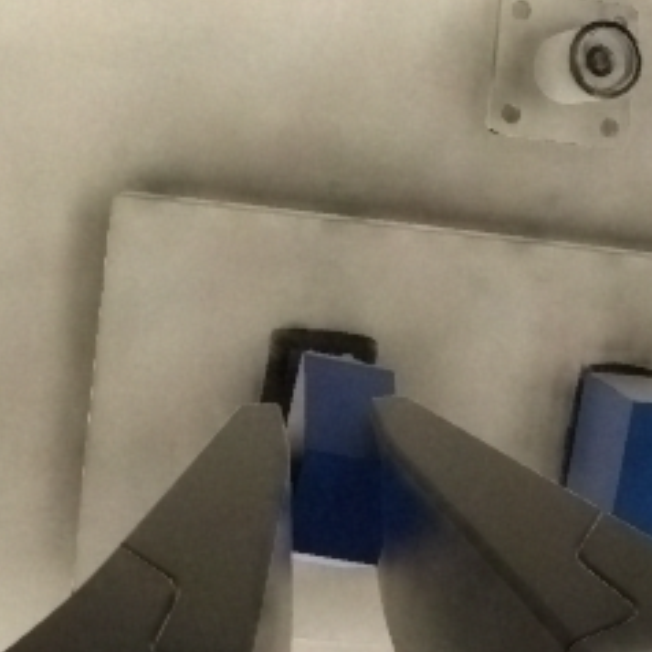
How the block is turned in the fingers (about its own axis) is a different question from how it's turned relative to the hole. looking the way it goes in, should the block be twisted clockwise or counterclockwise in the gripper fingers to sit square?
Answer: counterclockwise

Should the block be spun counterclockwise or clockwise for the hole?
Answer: Counterclockwise

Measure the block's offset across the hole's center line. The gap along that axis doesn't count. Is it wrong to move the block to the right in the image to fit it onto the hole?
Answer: Yes

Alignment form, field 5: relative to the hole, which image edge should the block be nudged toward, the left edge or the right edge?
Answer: Left edge
